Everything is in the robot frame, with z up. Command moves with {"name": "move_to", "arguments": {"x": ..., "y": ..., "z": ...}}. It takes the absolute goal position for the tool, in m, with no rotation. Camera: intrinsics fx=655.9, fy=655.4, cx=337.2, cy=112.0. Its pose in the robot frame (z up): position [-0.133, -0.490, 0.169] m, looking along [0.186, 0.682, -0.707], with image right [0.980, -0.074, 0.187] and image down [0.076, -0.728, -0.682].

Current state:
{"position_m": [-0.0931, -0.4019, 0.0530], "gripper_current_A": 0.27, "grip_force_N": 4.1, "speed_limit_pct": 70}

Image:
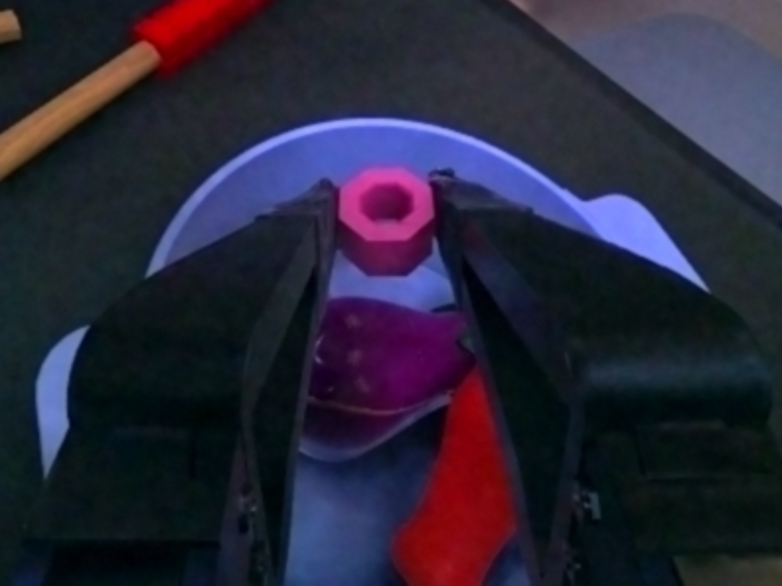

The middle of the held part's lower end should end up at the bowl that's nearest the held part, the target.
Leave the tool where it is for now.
{"name": "move_to", "arguments": {"x": -0.0931, "y": -0.4019, "z": 0.0530}}
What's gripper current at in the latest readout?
0.27 A
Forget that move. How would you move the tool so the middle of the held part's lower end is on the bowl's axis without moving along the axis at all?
{"name": "move_to", "arguments": {"x": -0.0852, "y": -0.4164, "z": 0.0530}}
